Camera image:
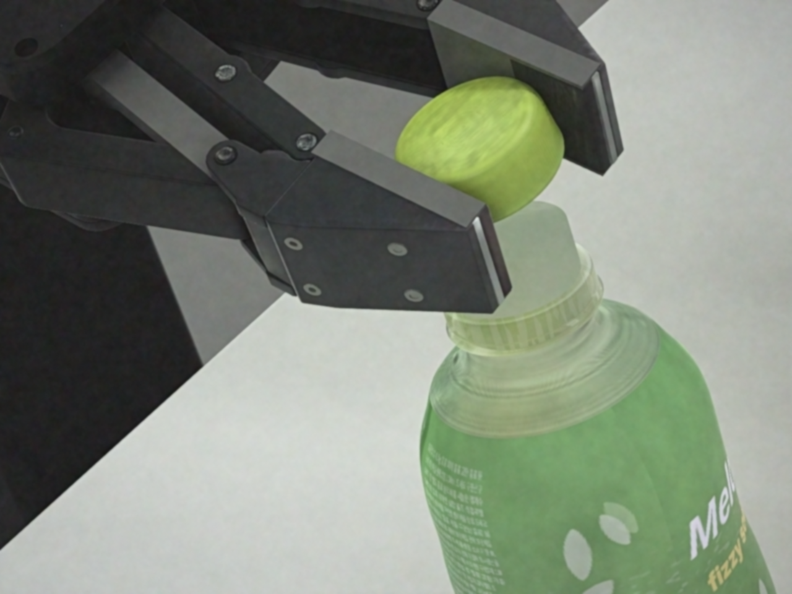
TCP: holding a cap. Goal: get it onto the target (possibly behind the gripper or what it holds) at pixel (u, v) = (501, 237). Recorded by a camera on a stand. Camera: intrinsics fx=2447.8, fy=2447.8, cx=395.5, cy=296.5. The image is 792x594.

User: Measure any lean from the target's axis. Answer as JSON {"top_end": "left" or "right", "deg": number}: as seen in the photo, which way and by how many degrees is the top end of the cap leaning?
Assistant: {"top_end": "left", "deg": 9}

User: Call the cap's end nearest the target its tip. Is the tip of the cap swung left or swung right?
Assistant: It's swung right.

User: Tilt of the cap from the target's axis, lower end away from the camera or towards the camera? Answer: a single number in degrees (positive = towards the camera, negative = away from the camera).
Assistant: -9

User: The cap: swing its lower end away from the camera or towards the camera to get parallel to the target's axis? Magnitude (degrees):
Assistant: Towards, 9°
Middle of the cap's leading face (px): (488, 171)
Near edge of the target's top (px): (512, 269)
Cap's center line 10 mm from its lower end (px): (467, 133)
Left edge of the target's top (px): (436, 258)
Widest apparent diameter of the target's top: 136 px
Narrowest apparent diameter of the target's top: 65 px
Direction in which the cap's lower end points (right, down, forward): [0.42, 0.67, 0.61]
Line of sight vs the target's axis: 61°

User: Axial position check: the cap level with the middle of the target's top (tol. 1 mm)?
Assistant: No
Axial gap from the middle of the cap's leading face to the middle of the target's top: 13.7 mm
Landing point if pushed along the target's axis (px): (508, 232)
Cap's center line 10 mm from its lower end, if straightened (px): (474, 126)
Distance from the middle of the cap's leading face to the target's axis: 1.7 mm
